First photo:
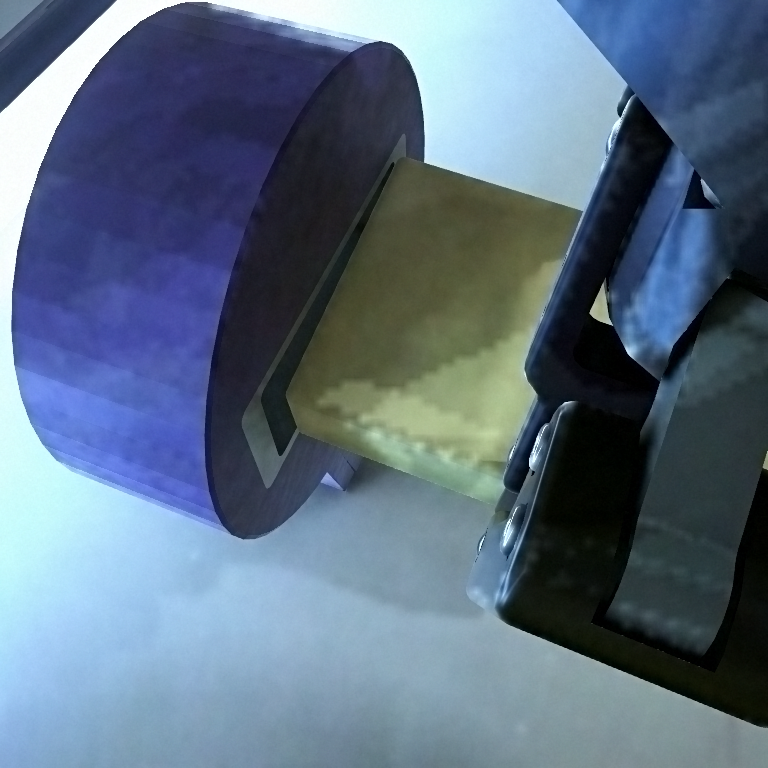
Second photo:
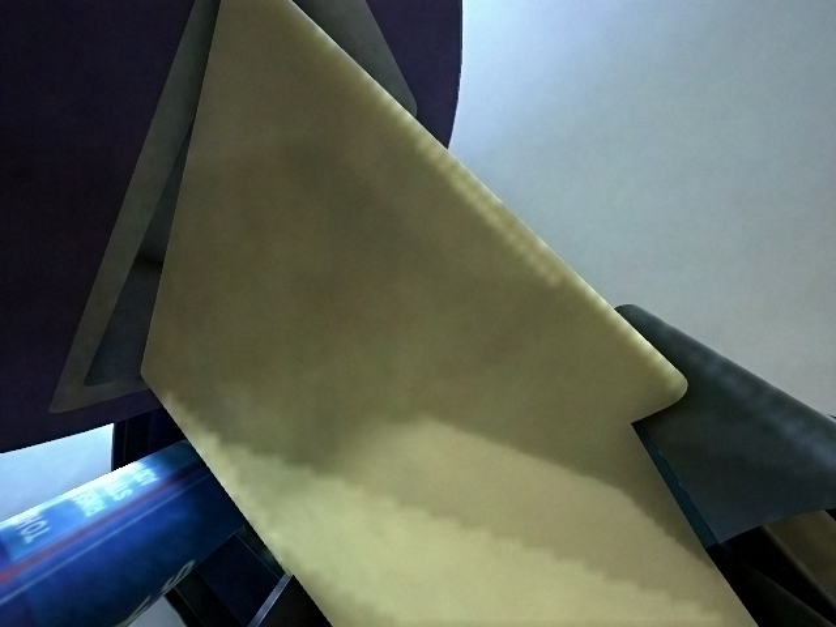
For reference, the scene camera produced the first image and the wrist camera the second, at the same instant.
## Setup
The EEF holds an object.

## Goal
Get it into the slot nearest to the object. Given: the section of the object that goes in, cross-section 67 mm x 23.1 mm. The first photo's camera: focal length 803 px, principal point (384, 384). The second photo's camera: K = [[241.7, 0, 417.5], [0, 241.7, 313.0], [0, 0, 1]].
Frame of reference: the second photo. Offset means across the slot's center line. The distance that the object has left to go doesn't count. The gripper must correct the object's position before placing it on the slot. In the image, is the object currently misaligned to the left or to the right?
To the right
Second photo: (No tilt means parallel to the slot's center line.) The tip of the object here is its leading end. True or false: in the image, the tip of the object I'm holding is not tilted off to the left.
False
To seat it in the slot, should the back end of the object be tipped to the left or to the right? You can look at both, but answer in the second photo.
left
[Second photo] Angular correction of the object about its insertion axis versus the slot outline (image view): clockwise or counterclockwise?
clockwise
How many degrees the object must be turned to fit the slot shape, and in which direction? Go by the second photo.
8° clockwise
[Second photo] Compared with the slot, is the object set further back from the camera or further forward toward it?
Further forward
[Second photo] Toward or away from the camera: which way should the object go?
Away from the camera
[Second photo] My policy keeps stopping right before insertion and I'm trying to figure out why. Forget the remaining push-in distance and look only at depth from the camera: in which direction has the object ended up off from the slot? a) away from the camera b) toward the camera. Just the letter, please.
b
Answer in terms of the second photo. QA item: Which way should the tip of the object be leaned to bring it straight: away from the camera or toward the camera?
The tip should be leaned 2° away from the camera.
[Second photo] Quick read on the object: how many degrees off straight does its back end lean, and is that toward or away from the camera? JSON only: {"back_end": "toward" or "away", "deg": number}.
{"back_end": "away", "deg": 2}
